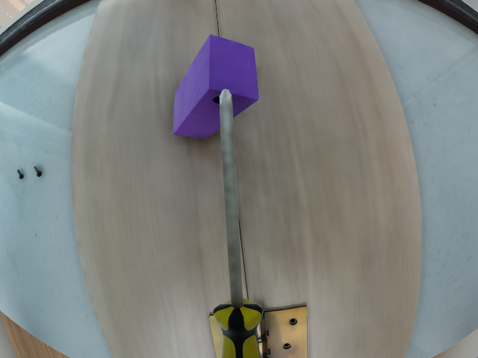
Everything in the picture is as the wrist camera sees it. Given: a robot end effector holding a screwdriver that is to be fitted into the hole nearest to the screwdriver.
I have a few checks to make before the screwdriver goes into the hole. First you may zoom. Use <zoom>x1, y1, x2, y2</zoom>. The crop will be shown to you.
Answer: <zoom>170, 20, 300, 150</zoom>
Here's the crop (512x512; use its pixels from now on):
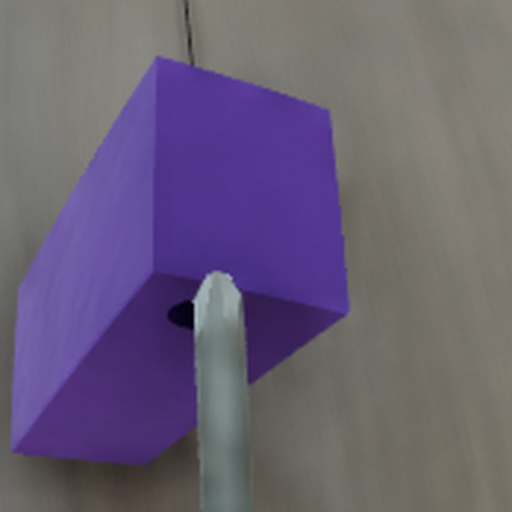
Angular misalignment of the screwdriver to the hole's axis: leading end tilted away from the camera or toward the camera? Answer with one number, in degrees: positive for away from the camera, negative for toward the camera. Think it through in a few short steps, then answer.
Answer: If it were straight, the screwdriver would be seen about 60° from end-on
It's seen about 64° from end-on
Its tail end leans 64 - 60 = 4° away from the camera, so its leading end points toward the camera
Final answer: -4
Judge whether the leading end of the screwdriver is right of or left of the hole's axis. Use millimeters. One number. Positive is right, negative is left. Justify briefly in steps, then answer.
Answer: Leading end at (217, 273), hole at (200, 314)
Gap along the axis ≈ 3.4 mm
Pushed straight in, it lands at (216, 246)
Its miss has a component of 17.8 px right
Scale that way ≈ 8.63 px/mm
Offset = 17.8 / 8.63 = 2.1 mm
Final answer: 2.1
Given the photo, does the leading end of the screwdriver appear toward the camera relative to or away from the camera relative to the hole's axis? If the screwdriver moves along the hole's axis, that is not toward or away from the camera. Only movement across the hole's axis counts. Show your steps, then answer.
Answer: Leading end at (217, 273), hole at (200, 314)
Gap along the axis ≈ 3.4 mm
Pushed straight in, it lands at (216, 246)
Its miss has a component of 67.7 px toward the camera
Scale that way ≈ 4.17 px/mm
Offset = 67.7 / 4.17 = 16.2 mm
Final answer: Toward
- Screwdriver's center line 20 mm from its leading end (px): (224, 451)
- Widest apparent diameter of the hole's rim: 67 px
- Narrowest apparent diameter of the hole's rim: 30 px
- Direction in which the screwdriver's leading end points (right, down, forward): [-0.05, -1.00, 0.05]
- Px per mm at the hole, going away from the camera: 3.6
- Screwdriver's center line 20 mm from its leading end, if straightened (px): (222, 448)
